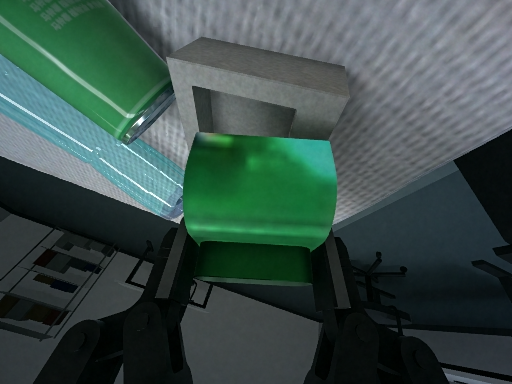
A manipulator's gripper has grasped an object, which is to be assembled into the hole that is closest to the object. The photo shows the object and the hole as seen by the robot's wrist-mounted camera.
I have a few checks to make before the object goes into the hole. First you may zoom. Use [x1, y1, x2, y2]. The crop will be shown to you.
[160, 40, 470, 350]
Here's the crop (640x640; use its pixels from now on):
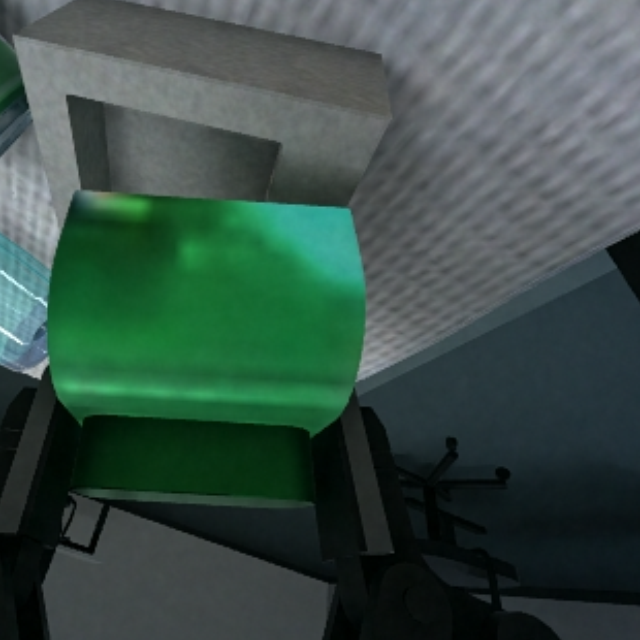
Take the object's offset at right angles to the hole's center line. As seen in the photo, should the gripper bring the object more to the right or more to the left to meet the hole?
It should bring it more to the left.
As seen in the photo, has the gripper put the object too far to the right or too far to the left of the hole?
It has put it too far to the right.
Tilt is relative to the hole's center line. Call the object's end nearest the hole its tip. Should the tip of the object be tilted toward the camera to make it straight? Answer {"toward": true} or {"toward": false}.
{"toward": false}
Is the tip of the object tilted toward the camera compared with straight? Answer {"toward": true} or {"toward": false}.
{"toward": true}
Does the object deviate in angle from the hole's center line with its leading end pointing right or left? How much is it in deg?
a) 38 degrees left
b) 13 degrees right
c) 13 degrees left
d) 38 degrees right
c
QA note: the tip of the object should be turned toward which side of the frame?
Right
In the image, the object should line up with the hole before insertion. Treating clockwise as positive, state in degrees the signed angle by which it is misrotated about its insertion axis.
-3°
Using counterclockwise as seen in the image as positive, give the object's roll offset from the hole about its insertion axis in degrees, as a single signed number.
3
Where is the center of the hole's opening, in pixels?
[167, 210]
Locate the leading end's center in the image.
[204, 281]
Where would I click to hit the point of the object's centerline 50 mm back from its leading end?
[195, 462]
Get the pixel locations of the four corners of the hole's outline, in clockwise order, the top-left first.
[65, 93], [283, 142], [239, 293], [91, 255]
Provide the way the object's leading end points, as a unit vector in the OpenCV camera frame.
[0.05, -0.86, 0.51]
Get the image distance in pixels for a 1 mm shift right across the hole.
2.9
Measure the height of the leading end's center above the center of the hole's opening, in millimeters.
28.6 mm
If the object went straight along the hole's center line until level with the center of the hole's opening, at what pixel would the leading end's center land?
[224, 221]
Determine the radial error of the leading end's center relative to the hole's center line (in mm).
20.0 mm
